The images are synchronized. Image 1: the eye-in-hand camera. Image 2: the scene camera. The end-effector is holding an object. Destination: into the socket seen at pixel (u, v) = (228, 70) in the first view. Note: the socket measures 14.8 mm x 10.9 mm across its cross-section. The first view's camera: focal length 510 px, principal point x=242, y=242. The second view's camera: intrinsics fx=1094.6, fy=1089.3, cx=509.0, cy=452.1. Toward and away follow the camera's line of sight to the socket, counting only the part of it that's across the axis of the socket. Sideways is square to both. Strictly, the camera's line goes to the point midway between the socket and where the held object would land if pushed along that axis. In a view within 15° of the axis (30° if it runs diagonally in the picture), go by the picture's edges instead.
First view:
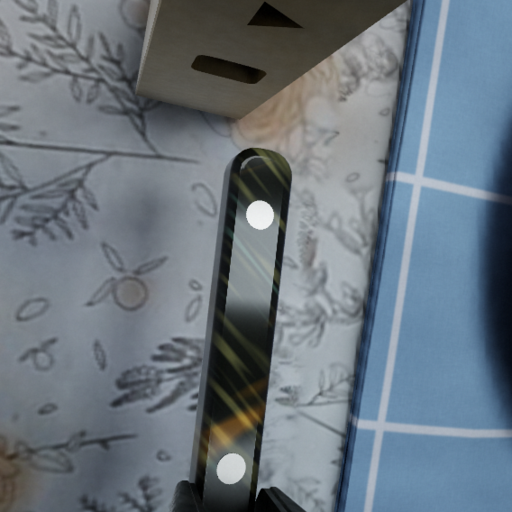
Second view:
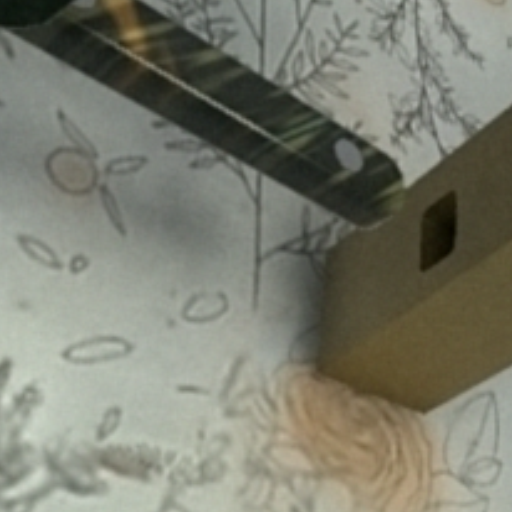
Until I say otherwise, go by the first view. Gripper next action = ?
Tilt the object's tail end 2.8° to the left and 5.2° away from the viewer, pivoting on its leading end. Shift the object 0.91 cm to the left and 0.68 cm away from the viewer. Then guide it straight in.
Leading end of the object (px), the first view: x=260, y=151
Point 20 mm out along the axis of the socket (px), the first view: x=212, y=164
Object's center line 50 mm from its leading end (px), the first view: x=230, y=411
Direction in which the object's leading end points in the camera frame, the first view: [0.11, -0.99, 0.09]
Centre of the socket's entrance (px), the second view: x=438, y=230
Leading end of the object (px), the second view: x=391, y=202
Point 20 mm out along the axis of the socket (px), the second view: x=349, y=184
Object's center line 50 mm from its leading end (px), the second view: x=123, y=42
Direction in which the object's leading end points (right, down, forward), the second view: [0.67, 0.29, 0.68]
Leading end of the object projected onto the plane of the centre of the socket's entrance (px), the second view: x=467, y=242
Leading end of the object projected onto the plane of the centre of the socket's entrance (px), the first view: x=274, y=67
